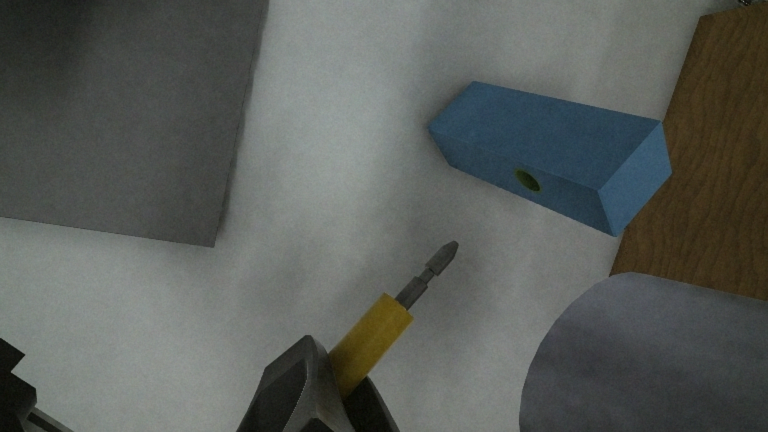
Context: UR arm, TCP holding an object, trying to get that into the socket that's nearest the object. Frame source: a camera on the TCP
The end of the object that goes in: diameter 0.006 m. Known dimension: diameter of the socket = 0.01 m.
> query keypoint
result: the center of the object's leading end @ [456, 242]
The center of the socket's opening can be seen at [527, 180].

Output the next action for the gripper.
Swing the object's rear end 2.9 deg to the far side, pivoting on its leading end. Shift the object 3.5 mm right and 5.8 mm to the near side. Then guide it straight in.

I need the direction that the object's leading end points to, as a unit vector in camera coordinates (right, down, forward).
[0.67, -0.71, 0.21]

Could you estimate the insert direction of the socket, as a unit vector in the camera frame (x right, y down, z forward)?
[0.69, -0.71, 0.15]

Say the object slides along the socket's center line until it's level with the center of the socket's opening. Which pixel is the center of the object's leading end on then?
[515, 178]
